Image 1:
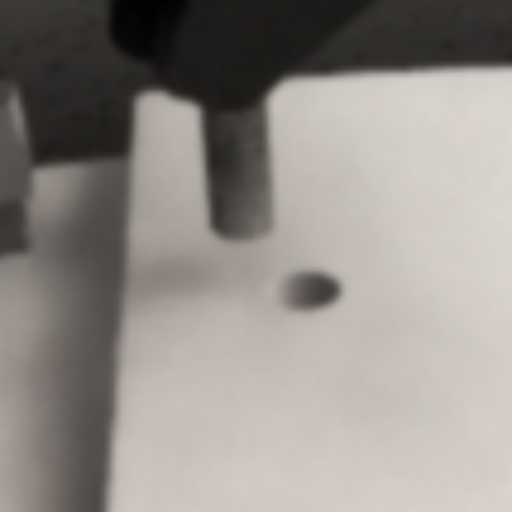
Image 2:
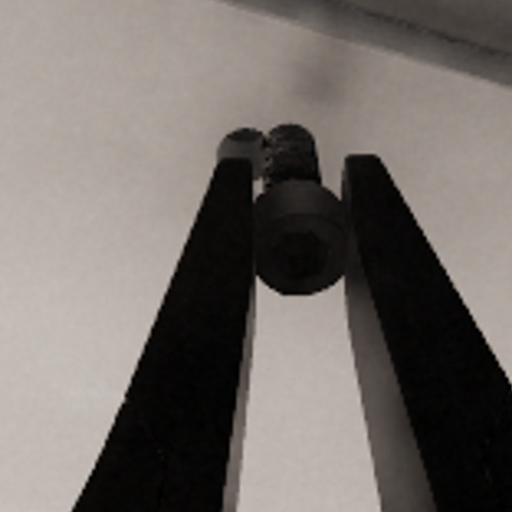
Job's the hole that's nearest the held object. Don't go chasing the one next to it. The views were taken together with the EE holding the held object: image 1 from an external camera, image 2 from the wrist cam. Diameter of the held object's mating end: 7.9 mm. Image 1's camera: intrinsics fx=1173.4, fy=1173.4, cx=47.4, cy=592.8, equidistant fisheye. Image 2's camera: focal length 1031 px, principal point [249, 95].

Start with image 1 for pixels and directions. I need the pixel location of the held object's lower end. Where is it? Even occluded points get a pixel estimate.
[242, 226]

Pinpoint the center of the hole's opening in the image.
[304, 289]

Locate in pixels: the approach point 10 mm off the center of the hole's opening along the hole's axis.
[299, 218]

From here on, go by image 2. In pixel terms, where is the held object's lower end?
[287, 145]

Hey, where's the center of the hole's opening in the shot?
[246, 155]

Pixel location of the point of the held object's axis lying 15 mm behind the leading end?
[294, 199]

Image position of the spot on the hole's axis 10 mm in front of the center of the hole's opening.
[248, 186]

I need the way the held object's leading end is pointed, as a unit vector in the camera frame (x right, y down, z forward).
[-0.02, -0.42, 0.91]

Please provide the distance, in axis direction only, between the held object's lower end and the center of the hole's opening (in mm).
7.4

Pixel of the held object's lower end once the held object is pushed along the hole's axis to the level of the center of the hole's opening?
[284, 124]

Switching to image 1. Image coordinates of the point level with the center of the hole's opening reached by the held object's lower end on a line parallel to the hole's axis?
[247, 278]

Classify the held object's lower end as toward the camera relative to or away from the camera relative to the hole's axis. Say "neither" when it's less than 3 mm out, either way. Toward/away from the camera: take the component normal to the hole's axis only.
away

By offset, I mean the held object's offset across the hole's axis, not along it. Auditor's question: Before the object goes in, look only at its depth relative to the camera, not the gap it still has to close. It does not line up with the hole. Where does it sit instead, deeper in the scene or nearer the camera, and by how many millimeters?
Deeper in the scene, 3.7 mm

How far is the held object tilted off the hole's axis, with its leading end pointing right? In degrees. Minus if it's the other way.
-1.9

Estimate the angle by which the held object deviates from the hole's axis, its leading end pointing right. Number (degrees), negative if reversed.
-1.9

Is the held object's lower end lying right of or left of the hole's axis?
left

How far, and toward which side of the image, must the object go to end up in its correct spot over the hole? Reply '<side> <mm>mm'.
right 6.9mm

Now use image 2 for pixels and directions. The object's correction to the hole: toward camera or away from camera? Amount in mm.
Away from camera, 4.7 mm.

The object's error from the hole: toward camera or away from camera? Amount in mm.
Toward camera, 4.7 mm.
